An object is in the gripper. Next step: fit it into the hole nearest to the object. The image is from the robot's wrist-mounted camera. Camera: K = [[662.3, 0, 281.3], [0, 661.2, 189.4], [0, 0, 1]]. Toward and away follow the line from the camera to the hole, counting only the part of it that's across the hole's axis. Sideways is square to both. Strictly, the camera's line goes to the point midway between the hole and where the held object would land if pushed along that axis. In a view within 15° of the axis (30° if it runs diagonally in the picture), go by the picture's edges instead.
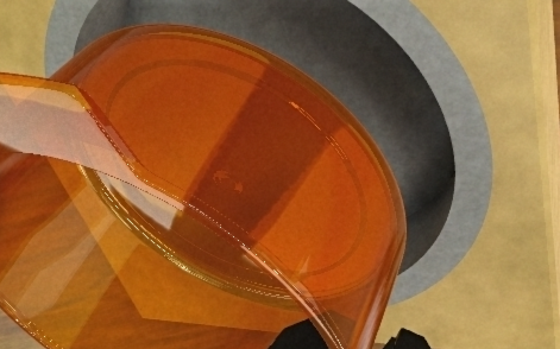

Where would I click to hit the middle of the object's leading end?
(229, 181)

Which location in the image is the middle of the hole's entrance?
(249, 155)

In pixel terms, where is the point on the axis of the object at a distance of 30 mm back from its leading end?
(159, 286)

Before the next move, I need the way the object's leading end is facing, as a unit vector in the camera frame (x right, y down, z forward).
[0.39, -0.68, 0.62]

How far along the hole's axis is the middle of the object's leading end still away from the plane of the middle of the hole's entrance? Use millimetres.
4.2 mm

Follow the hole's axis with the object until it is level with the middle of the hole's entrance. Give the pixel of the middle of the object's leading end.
(237, 169)

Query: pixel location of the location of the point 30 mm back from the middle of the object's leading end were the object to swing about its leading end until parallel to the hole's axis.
(164, 280)

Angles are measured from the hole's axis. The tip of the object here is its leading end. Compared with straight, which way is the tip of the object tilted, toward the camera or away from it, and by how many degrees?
Toward the camera, 6°

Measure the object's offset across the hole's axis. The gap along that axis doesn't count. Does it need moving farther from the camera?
No.

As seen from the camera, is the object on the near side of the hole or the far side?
far

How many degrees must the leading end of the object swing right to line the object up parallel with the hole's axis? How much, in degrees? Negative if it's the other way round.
0
